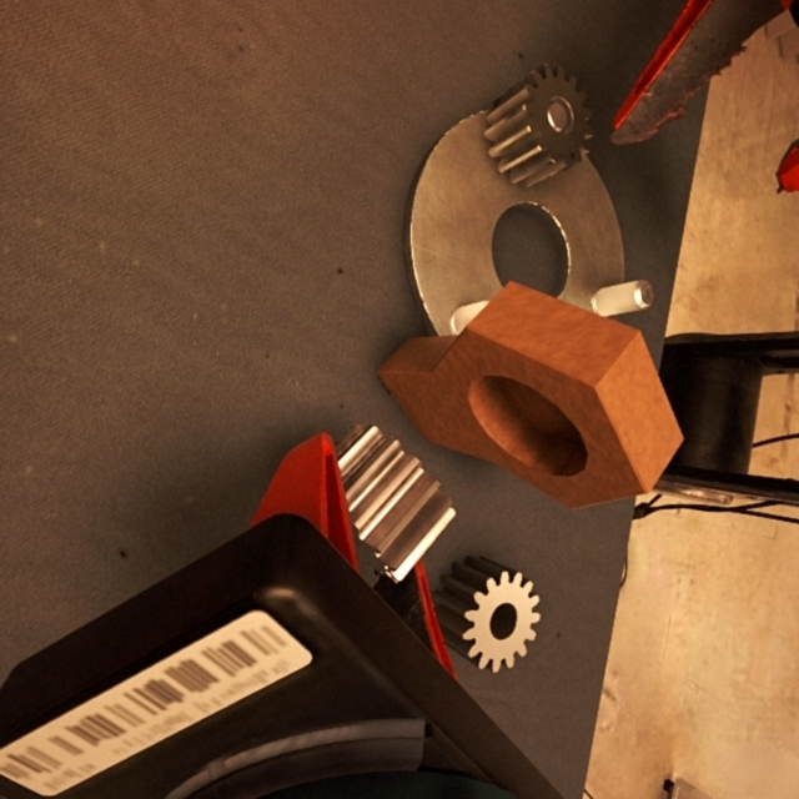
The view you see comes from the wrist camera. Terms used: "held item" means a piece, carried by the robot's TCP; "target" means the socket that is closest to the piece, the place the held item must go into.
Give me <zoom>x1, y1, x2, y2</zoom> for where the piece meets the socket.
<zoom>270, 180, 690, 600</zoom>
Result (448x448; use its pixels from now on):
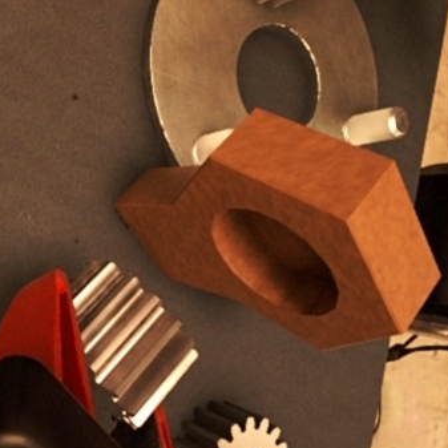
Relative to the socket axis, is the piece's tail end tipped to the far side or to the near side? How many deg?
0°
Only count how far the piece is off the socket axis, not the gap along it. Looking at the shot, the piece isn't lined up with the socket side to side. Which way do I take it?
Right
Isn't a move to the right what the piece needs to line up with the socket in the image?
Yes
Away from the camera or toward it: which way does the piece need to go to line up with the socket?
toward
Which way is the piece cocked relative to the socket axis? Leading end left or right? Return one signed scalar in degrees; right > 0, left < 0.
0
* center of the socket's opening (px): x=270, y=263
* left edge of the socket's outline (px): x=214, y=216
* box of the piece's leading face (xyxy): [88, 257, 198, 359]
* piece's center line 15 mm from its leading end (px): x=106, y=348
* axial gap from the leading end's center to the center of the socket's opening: 34.5 mm
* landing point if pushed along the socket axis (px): x=211, y=232
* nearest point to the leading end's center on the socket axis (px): x=199, y=350
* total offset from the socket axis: 21.8 mm
